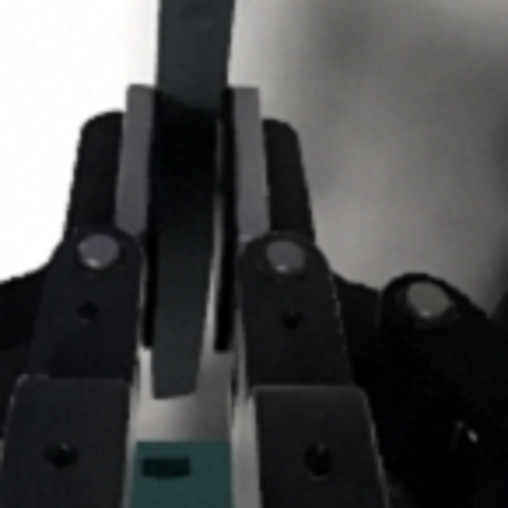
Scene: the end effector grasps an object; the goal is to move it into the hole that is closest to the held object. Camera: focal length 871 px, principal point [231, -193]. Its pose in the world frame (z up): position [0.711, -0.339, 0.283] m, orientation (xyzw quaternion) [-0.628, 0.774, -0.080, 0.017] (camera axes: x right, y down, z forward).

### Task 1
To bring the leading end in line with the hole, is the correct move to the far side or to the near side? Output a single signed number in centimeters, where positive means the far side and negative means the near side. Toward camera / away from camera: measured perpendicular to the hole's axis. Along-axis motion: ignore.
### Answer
0.1
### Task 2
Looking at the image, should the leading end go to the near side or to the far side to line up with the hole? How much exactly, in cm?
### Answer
Far side, 0.1 cm
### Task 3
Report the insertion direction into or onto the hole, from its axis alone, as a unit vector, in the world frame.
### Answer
[-0.81, 0.20, -0.56]
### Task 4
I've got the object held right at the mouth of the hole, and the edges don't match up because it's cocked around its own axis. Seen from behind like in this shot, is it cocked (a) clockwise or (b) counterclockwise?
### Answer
b
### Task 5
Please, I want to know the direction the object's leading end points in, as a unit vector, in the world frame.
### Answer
[-0.82, 0.21, -0.53]
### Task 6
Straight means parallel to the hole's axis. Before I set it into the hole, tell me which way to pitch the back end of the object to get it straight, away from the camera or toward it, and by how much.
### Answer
Toward the camera by 2°
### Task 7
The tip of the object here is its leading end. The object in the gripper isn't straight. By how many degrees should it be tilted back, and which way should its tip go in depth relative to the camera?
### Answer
2°, tip away from the camera
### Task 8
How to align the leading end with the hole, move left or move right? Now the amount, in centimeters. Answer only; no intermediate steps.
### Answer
Left, 0.1 cm
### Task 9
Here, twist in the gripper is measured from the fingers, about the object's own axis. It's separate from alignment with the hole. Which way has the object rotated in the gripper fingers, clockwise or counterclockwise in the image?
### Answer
Counterclockwise
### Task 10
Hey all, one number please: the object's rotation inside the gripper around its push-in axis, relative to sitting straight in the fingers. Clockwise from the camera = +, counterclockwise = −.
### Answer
-9°
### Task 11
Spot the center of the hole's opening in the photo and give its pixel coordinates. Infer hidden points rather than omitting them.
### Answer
[166, 467]
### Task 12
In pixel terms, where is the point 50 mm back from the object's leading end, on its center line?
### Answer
[184, 227]
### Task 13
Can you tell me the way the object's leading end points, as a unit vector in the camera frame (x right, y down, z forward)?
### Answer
[-0.07, 0.91, 0.40]
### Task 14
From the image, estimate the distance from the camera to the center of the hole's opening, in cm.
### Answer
25.5 cm
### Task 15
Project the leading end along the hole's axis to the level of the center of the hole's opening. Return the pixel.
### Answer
[169, 471]
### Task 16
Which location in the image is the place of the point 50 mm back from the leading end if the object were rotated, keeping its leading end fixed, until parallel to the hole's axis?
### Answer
[182, 234]
